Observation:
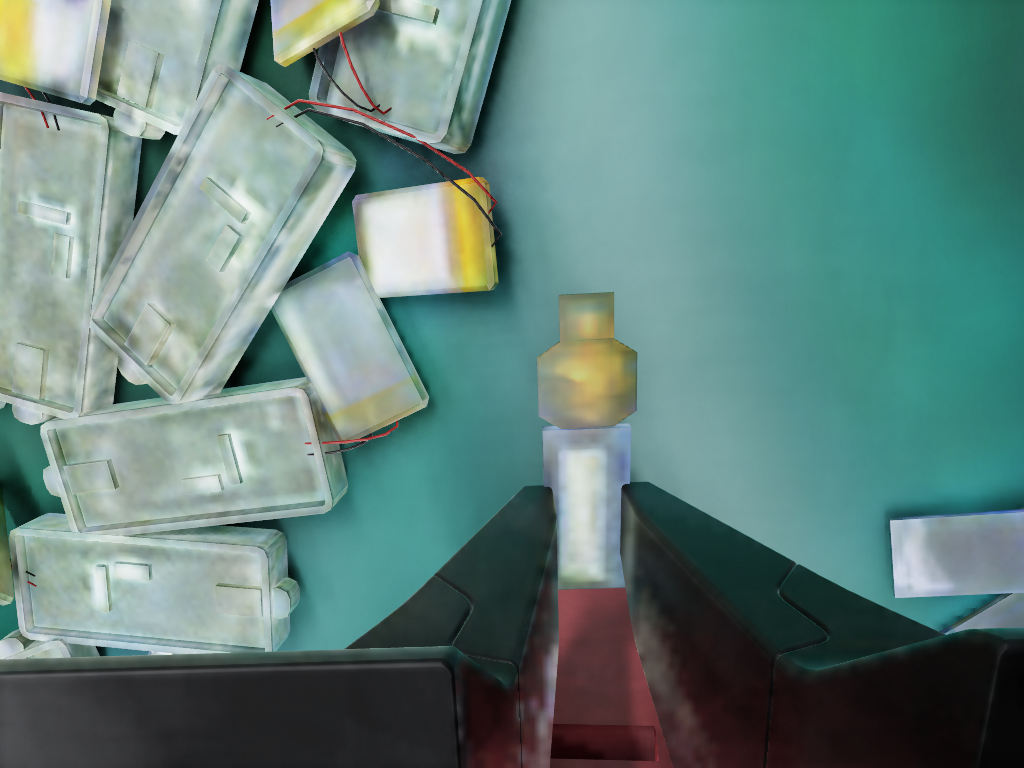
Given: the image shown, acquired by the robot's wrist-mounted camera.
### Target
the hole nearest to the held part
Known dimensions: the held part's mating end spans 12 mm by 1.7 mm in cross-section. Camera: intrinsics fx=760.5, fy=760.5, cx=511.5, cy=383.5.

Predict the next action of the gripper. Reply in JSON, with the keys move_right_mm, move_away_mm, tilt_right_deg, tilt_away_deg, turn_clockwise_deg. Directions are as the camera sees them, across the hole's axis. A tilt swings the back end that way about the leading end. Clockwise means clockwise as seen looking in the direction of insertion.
{"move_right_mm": -0.3, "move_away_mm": -12.2, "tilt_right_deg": -2, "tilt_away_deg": 10, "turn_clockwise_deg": 7}
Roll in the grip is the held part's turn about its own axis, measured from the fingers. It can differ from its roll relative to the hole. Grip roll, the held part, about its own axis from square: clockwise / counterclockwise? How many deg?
0°
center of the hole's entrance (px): (590, 741)
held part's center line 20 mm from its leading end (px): (585, 463)
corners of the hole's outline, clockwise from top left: (528, 723), (655, 725), (659, 761), (523, 757)
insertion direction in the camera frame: [0.06, 0.98, 0.18]
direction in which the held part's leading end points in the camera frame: [0.04, 0.94, 0.35]
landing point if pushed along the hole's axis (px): (590, 689)
